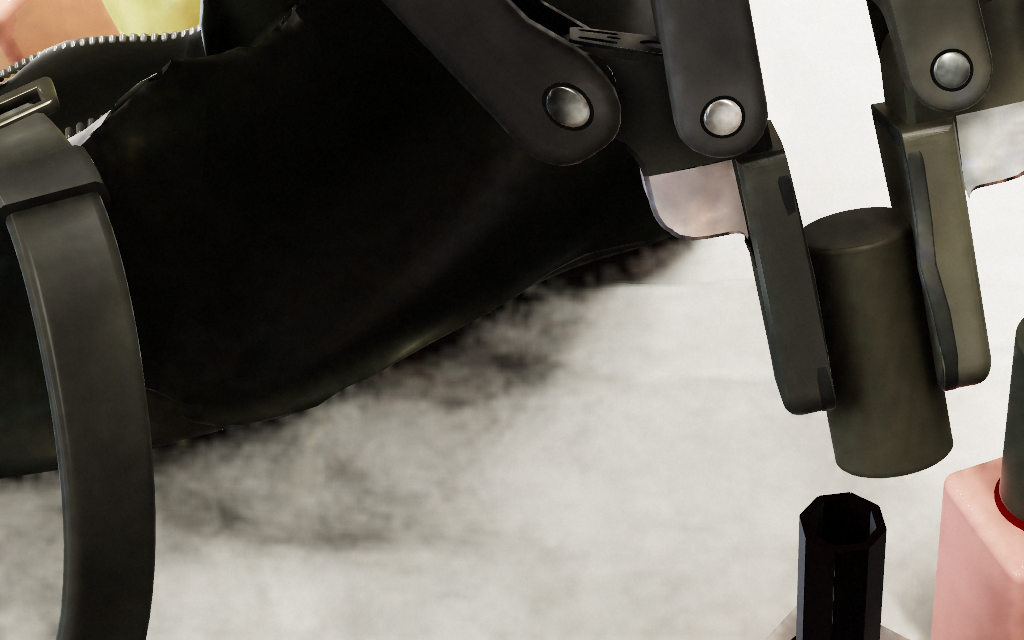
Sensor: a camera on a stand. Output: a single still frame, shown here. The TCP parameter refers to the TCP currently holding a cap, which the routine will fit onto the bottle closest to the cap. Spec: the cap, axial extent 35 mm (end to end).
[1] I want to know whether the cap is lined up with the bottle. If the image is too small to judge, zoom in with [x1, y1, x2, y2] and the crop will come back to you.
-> [534, 150, 1024, 640]
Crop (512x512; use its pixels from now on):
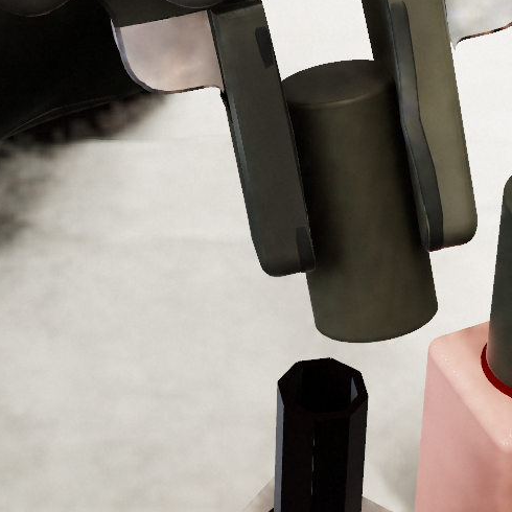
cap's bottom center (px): [376, 316]
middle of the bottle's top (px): [322, 388]
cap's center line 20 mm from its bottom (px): [352, 182]
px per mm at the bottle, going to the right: 7.2
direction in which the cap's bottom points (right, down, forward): [0.22, 0.92, 0.34]
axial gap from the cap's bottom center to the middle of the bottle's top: 11.7 mm
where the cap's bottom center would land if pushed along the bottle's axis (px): [372, 376]
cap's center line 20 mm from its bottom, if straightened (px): [383, 206]
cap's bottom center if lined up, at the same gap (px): [325, 328]
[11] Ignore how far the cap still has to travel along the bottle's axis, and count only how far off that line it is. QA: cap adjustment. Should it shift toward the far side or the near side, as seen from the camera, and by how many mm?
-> Near side, 3.0 mm
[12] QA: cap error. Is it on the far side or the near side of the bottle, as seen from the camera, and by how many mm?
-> Far side, 3.0 mm
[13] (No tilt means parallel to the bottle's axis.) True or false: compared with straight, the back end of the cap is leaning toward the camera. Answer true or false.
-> false
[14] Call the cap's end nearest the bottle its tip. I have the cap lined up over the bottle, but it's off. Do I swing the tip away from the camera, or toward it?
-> Away from the camera.
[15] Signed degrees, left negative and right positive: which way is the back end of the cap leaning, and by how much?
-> -12°
